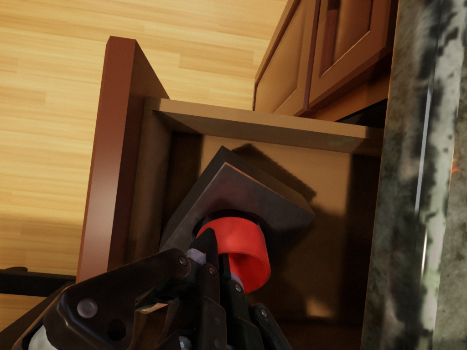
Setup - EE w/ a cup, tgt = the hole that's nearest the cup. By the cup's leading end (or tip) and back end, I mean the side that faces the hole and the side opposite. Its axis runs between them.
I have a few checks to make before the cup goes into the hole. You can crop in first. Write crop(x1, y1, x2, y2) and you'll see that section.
crop(170, 140, 320, 290)
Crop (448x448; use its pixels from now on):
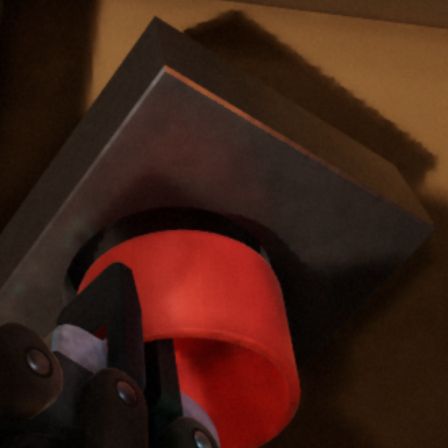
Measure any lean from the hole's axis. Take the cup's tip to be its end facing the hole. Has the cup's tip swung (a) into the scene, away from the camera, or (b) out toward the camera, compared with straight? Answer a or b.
b
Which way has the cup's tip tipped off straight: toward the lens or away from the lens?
Toward the lens, by 8.4°.
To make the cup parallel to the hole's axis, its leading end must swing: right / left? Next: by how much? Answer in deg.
Left, 5.1°
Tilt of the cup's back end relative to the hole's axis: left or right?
Left
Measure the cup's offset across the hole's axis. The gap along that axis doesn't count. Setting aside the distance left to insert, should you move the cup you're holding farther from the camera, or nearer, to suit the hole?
Farther
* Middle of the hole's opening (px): (169, 293)
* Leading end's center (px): (179, 294)
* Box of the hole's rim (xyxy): [62, 206, 272, 370]
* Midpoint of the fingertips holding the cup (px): (110, 306)
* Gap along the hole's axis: 9 mm
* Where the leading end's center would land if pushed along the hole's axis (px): (175, 270)
